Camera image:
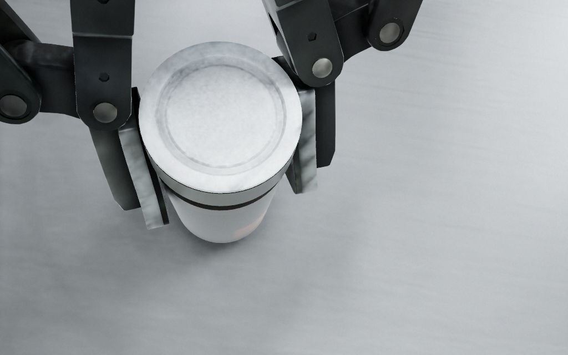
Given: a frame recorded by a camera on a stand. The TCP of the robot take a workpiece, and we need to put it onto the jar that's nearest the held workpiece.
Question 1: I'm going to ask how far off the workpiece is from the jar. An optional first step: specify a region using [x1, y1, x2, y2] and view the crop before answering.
[110, 40, 380, 310]
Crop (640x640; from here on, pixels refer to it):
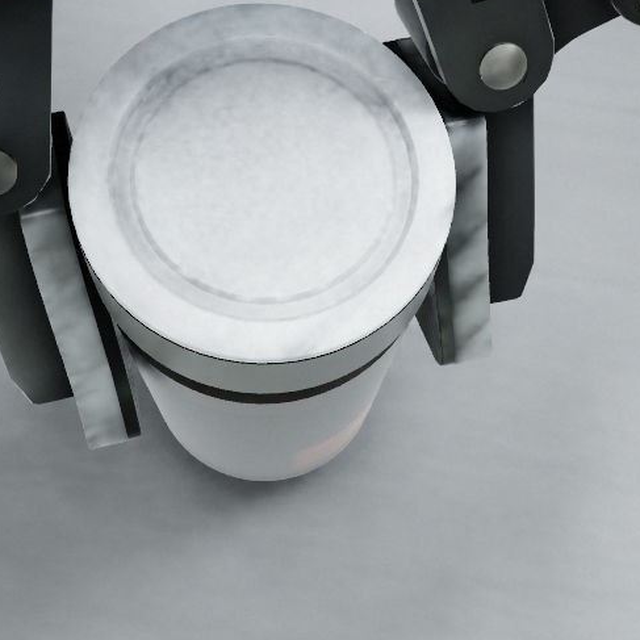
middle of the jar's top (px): (262, 236)
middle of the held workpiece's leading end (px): (264, 219)
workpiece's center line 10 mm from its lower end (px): (264, 185)
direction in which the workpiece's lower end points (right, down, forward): [-0.11, 0.29, 0.95]
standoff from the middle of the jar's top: 8.2 mm
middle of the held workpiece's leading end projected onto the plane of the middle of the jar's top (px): (264, 239)
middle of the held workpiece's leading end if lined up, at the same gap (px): (262, 216)
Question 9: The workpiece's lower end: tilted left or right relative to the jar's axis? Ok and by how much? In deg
left, 1°
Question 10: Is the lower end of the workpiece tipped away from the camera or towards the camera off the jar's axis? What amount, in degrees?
towards, 5°
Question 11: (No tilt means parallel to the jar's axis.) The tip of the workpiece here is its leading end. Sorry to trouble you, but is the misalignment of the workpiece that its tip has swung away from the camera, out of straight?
No
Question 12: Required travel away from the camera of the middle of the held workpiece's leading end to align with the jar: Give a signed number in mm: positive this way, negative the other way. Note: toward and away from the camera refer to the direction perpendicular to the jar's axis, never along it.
0.4
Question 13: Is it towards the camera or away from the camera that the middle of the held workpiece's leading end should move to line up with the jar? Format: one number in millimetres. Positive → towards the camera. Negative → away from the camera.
-0.4
